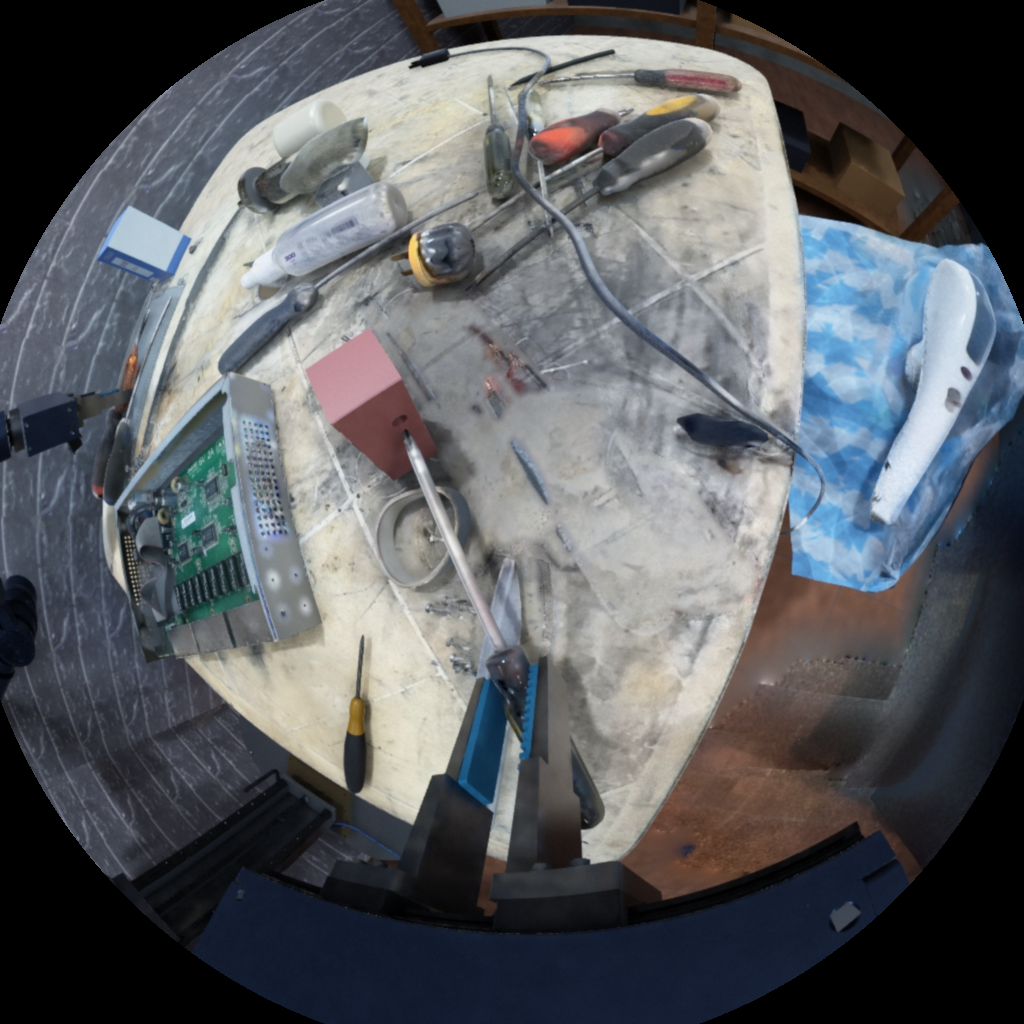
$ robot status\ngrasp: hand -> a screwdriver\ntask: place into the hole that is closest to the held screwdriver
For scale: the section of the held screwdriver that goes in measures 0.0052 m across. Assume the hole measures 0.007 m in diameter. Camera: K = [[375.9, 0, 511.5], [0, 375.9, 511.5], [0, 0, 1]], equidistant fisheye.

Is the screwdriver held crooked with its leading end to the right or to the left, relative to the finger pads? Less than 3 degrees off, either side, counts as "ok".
ok
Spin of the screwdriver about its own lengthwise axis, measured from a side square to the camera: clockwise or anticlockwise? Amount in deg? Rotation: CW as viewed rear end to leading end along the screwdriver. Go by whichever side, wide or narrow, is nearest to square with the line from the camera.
Unclear from this view: somewhere between 18 degrees clockwise and 20 degrees anticlockwise. A closer look or another angle would help.
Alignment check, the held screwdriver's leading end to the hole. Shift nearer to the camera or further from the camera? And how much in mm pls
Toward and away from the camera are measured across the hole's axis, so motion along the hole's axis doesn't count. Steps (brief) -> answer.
Leading end at (404, 429), hole at (399, 420)
Gap along the axis ≈ 1.1 mm
Pushed straight in, it lands at (403, 427)
Its miss has a component of 8.0 px further from the camera
Scale that way ≈ 1.09 px/mm
Offset = 8.0 / 1.09 = 7.3 mm
=> nearer, 7.3 mm
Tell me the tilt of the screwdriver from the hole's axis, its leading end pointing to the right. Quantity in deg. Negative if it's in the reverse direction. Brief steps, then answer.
Leading end at (404, 429)
50 mm back along its center line: (449, 537)
If it were straight, that would be at (466, 528)
The difference has a component of 19.8 px to the left
At about 2.56 px/mm, that's 19.8 / 2.56 = 7.7 mm
Its rear end leans asin(7.7 / 50) = 9° that way, so its leading end points to the right
=> 9
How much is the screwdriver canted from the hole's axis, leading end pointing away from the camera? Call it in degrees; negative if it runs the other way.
1
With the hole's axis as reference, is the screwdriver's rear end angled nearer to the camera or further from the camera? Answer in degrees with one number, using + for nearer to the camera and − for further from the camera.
1
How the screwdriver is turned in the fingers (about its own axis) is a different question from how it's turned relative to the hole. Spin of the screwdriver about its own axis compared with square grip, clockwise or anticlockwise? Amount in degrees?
Can't tell exactly from this view: probably between 45 degrees clockwise and 6 degrees clockwise. A closer look or another angle would help.
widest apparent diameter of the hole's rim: 17 px
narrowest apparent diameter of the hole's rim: 8 px
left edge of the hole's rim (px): (392, 425)
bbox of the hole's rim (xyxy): [392, 414, 407, 426]
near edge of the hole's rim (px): (397, 417)
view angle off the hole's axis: 62 degrees
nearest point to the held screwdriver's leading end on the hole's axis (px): (400, 422)
